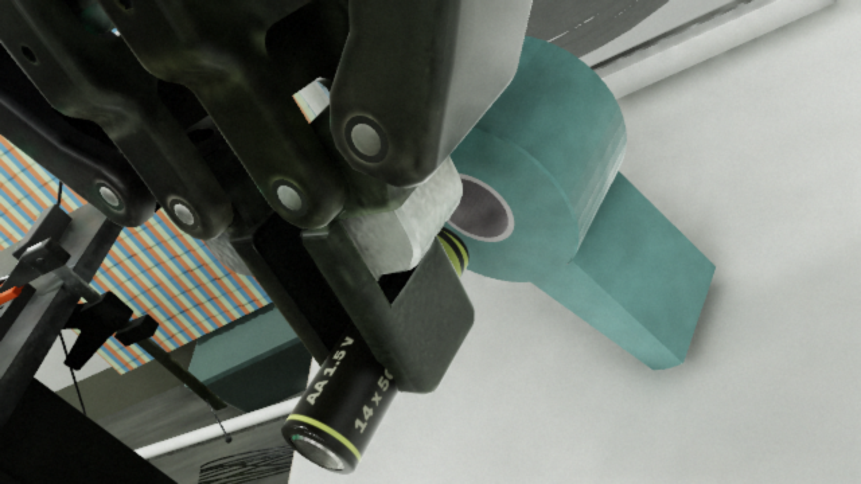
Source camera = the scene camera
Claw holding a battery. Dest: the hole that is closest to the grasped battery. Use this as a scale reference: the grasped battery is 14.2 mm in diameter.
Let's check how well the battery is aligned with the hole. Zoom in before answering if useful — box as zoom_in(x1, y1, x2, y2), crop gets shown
zoom_in(210, 10, 590, 390)
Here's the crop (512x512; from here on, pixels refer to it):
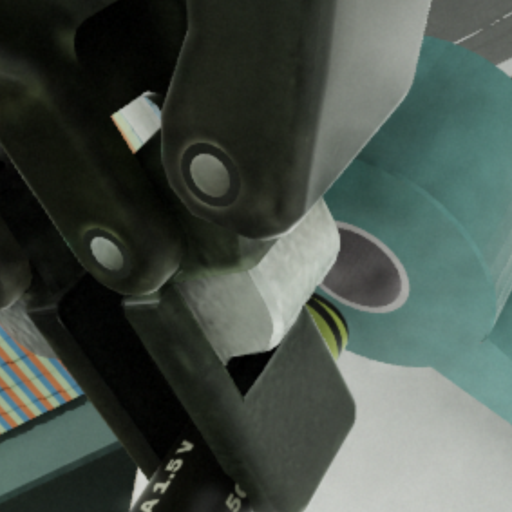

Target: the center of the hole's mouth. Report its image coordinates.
(351, 268)

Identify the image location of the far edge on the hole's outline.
(334, 293)

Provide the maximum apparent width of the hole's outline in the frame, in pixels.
108

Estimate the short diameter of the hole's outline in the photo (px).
63

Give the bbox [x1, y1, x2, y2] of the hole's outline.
[304, 227, 401, 307]

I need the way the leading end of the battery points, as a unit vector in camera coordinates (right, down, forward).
[0.42, -0.69, 0.59]

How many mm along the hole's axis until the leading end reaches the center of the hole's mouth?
12.3 mm

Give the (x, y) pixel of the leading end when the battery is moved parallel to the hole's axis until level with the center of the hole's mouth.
(348, 259)

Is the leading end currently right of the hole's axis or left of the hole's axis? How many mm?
1.3 mm left

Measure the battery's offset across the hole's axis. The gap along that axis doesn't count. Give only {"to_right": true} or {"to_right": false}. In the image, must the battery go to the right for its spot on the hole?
{"to_right": true}

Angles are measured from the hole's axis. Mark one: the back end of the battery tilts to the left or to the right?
right

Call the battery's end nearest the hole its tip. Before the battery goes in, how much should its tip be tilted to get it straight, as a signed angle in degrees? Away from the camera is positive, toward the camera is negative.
-5°

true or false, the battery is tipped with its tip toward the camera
false

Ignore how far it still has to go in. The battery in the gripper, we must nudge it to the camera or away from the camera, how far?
Away from the camera, 1.4 mm.

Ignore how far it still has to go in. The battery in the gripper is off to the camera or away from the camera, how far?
To the camera, 1.4 mm.
